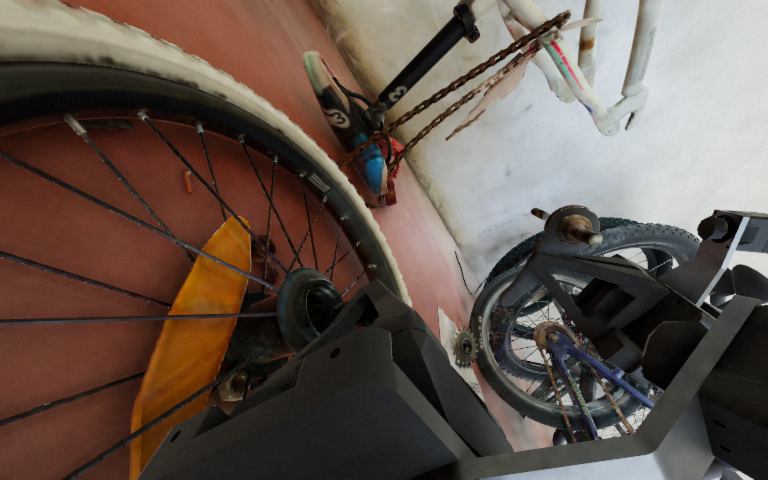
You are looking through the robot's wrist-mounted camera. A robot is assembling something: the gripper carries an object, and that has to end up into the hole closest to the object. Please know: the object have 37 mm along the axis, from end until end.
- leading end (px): (341, 323)
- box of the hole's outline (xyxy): [307, 281, 344, 337]
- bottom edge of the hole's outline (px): (335, 336)
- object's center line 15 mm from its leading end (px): (359, 318)
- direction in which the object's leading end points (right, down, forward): [-0.79, 0.34, 0.52]
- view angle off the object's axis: 45.0°
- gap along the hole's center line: 3.8 mm
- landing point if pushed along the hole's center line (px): (336, 325)
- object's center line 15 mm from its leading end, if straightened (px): (361, 316)
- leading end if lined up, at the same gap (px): (332, 306)
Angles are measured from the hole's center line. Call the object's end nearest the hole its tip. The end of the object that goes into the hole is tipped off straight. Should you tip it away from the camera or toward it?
toward
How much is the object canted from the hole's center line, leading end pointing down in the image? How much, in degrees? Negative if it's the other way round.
-2.6
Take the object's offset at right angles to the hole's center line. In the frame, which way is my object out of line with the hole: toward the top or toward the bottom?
bottom
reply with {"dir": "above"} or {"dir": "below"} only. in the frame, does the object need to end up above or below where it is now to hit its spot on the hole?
{"dir": "above"}
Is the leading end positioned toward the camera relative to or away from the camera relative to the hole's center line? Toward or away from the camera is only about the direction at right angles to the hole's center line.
away
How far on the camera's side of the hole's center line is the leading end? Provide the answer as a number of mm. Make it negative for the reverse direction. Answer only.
-4.2
